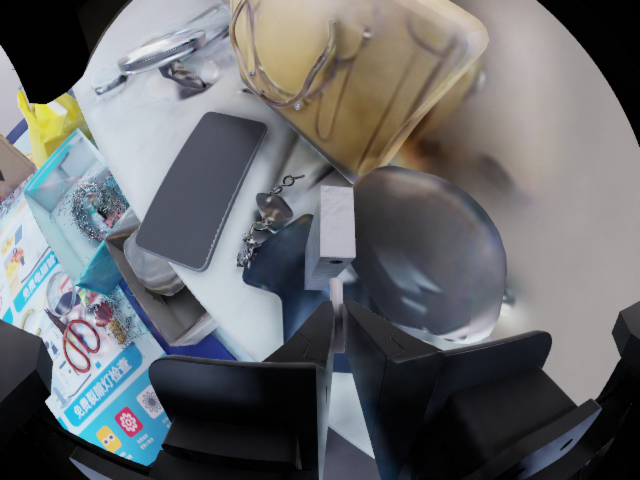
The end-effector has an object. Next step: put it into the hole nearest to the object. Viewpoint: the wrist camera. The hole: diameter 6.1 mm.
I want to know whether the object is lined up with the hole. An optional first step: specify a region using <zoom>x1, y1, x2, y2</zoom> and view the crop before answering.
<zoom>270, 250, 400, 380</zoom>
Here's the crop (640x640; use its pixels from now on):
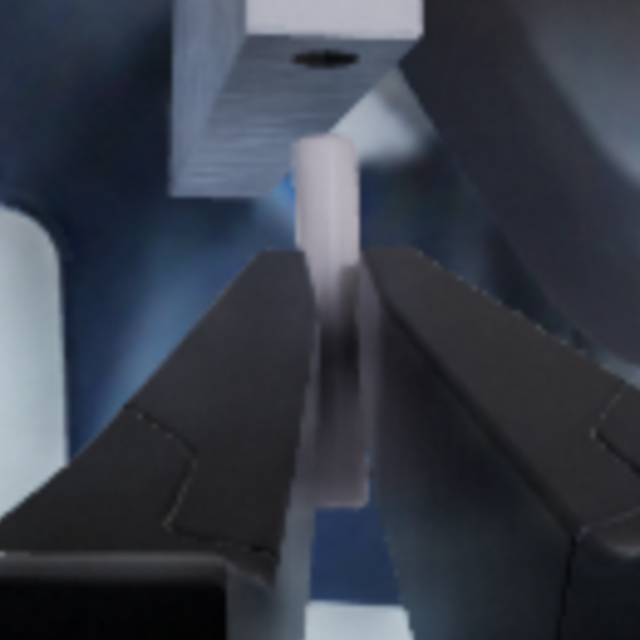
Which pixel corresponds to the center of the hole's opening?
(325, 59)
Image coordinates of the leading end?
(324, 140)
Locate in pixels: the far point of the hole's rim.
(325, 67)
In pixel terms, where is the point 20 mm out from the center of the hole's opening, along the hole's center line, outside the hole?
(326, 288)
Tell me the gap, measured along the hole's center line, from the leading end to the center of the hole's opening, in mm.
6.3
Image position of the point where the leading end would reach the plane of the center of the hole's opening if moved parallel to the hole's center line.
(324, 72)
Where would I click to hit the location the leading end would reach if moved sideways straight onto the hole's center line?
(325, 130)
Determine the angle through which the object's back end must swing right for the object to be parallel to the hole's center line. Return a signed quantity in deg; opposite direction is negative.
-1.7
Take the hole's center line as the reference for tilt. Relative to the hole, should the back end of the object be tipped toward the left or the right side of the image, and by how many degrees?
Toward the left side, 1.7 degrees
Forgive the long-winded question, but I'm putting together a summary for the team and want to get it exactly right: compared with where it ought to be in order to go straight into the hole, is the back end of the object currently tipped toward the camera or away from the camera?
Toward
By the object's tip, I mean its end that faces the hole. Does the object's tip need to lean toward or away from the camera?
It needs to lean toward the camera.
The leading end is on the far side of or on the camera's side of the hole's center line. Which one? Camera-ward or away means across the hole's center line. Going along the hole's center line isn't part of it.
far side
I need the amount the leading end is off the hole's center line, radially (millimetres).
5.1
